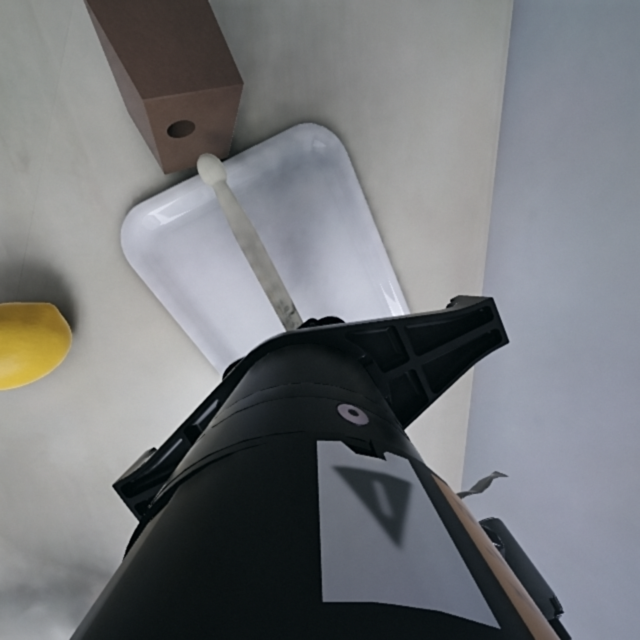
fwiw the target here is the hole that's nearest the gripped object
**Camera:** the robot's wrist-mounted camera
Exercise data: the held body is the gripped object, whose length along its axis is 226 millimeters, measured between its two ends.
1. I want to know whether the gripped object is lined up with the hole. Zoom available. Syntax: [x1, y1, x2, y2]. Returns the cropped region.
[130, 110, 280, 260]
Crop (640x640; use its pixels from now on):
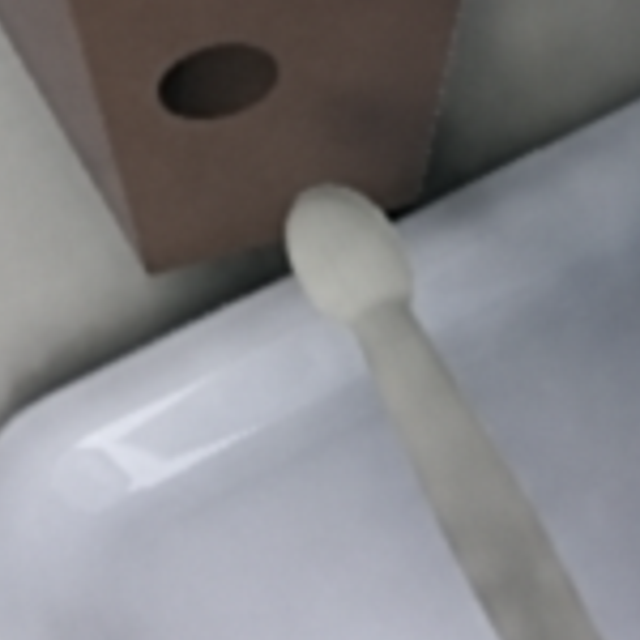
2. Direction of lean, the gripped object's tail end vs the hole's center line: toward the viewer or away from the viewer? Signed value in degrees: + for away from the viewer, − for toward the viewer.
-3
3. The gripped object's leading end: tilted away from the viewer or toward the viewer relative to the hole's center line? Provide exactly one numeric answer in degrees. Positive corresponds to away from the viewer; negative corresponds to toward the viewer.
3
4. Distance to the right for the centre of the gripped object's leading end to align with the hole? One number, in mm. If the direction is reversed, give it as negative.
-4
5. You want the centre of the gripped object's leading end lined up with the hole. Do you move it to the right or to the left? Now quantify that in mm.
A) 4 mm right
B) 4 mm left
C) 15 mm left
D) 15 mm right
B
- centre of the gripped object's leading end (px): [314, 192]
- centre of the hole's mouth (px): [219, 83]
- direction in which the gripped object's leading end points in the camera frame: [-0.42, -0.86, -0.27]
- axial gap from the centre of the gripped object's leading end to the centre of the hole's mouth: 15 mm
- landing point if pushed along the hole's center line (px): [250, 70]
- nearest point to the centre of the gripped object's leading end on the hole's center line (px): [285, 205]
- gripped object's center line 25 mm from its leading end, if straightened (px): [412, 379]
